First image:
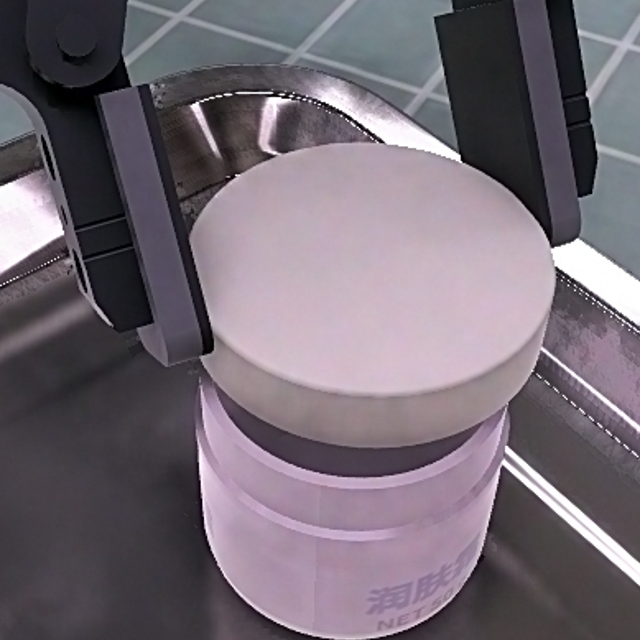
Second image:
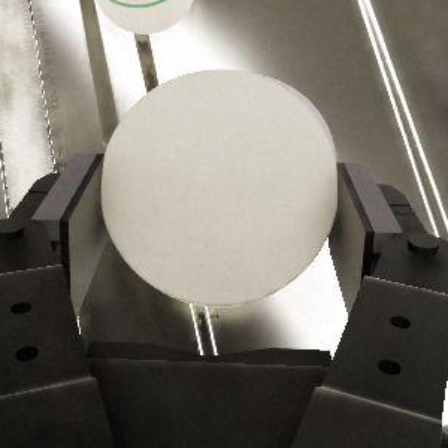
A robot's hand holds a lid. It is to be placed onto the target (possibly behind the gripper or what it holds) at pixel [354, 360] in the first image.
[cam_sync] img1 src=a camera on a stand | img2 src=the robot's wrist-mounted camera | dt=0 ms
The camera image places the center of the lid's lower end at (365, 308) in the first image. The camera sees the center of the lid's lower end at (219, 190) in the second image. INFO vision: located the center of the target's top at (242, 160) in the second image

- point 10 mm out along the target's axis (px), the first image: (357, 312)
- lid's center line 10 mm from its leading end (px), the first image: (368, 259)
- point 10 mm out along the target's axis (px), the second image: (244, 149)
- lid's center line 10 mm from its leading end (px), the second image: (219, 181)
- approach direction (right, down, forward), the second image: [-0.01, 0.34, 0.94]
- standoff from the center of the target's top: 1.2 mm
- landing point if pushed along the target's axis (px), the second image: (219, 191)
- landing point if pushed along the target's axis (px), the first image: (364, 314)
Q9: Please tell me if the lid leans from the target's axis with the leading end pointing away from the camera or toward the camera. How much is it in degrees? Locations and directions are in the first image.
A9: toward, 1°
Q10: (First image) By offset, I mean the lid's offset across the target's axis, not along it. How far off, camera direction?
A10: 9.3 mm too far from the camera.
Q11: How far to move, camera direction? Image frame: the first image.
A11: 9.3 mm toward the camera.
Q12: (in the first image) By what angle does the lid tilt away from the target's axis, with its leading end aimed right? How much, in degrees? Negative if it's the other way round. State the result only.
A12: 0
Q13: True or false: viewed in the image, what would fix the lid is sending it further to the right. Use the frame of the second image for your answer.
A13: True
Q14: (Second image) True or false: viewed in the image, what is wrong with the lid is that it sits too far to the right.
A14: False
